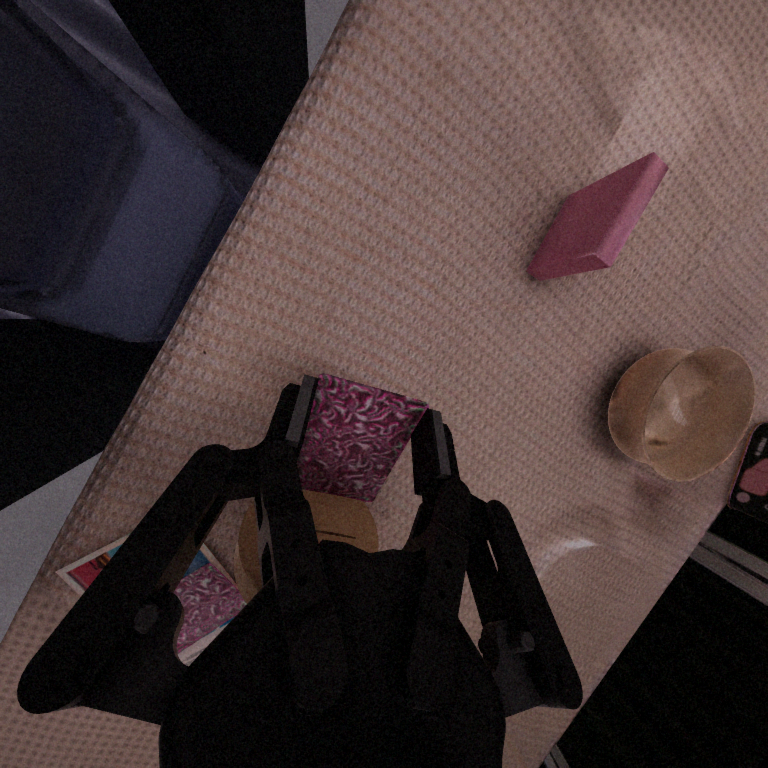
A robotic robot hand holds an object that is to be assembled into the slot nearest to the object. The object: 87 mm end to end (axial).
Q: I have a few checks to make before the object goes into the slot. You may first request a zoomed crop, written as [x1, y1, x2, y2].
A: [160, 340, 420, 600]
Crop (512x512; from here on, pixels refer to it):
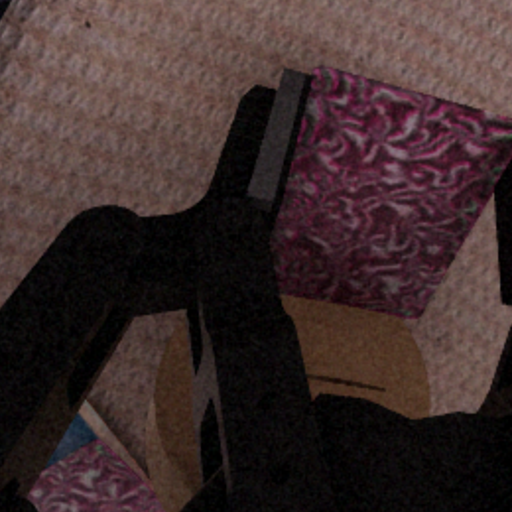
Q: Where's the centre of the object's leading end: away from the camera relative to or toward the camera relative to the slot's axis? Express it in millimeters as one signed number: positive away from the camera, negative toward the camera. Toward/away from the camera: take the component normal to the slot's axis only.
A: 5
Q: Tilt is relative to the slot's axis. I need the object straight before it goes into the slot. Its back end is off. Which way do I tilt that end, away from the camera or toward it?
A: Away from the camera.
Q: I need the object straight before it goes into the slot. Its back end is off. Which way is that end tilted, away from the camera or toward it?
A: Toward the camera.
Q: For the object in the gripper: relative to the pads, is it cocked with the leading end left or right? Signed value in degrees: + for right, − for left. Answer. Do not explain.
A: 0
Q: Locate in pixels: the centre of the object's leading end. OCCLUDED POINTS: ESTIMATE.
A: [334, 303]
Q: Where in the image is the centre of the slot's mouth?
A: [304, 375]
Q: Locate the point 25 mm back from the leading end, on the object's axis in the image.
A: [356, 254]
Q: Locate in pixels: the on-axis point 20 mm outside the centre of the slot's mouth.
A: [319, 340]
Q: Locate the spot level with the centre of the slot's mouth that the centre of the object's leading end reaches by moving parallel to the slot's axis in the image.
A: [307, 363]
